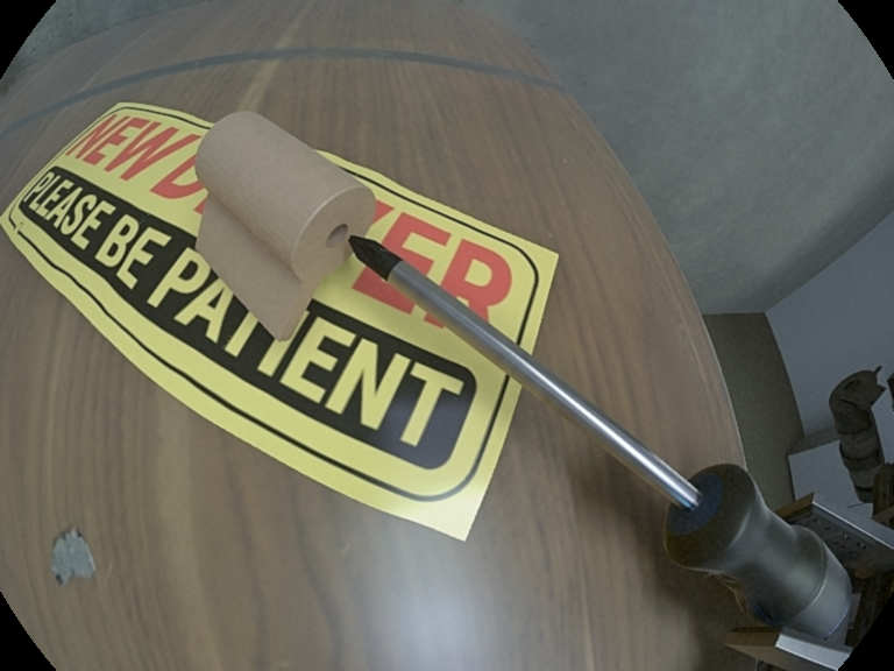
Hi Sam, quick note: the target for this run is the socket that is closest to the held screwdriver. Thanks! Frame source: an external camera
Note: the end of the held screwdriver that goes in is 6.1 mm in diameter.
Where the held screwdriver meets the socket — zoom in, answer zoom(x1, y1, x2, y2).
zoom(310, 190, 450, 330)
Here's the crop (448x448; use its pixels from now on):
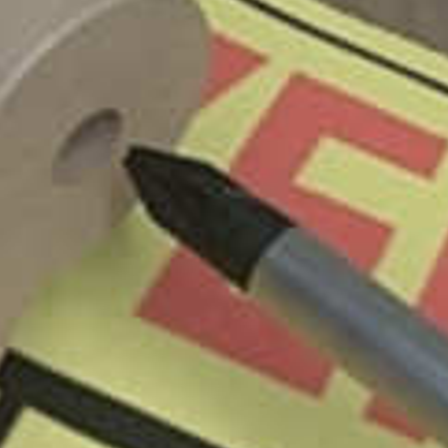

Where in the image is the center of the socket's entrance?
(87, 148)

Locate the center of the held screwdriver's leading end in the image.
(130, 153)

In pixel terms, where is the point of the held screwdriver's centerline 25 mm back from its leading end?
(404, 360)

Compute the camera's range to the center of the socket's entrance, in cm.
8.2 cm

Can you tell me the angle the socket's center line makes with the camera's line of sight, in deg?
62°

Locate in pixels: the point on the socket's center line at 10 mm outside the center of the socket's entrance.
(186, 230)

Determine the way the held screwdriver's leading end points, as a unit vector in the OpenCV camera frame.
[-0.79, -0.61, 0.13]

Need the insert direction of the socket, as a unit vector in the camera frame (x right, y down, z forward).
[-0.77, -0.64, 0.08]

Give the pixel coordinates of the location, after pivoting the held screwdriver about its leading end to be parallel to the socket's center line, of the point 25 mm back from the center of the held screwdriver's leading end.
(398, 373)

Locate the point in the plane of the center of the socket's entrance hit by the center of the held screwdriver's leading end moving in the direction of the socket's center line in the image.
(106, 134)

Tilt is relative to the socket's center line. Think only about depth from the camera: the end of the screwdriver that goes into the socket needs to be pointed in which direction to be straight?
Toward the camera

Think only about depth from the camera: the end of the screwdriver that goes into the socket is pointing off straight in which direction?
Away from the camera

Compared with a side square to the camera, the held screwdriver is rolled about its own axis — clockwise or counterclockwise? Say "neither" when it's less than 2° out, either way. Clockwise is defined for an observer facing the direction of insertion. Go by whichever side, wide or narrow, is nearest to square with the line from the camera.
Counterclockwise

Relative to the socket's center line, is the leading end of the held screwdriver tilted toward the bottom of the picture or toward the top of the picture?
Down

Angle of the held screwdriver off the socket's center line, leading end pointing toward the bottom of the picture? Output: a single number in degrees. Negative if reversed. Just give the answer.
2
